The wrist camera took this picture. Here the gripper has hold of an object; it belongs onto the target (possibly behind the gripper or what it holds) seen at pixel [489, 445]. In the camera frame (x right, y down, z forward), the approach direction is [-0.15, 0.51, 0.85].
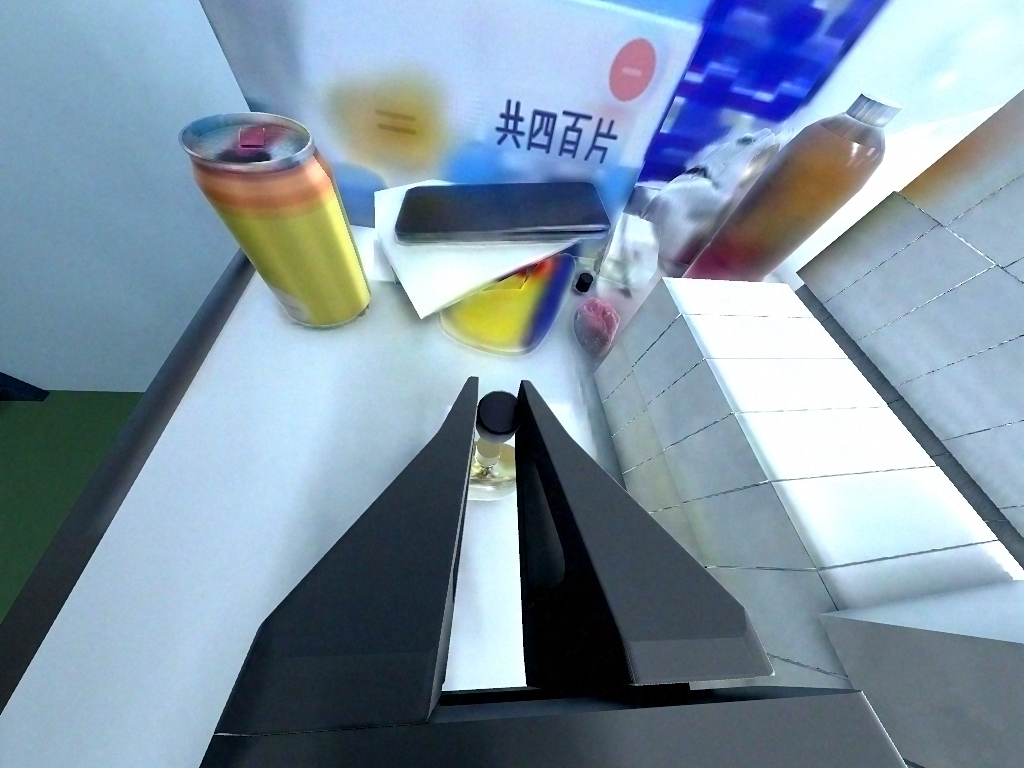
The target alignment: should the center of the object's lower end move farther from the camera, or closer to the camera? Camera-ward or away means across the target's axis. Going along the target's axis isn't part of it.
Farther
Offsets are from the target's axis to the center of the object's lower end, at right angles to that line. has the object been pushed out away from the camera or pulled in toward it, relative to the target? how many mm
pulled in toward the camera, 1.8 mm
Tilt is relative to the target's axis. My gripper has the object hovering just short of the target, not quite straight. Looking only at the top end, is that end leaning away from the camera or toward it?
Toward the camera.
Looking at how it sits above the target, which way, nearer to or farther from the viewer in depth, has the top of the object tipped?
Toward the viewer
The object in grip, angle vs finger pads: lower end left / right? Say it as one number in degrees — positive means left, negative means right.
0
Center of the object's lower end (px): x=496, y=422
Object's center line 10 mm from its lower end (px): x=499, y=415
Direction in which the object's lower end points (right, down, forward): [-0.14, 0.38, 0.91]
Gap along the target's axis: 29.3 mm
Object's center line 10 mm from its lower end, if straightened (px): x=499, y=410
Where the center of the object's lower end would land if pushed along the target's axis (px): x=489, y=449
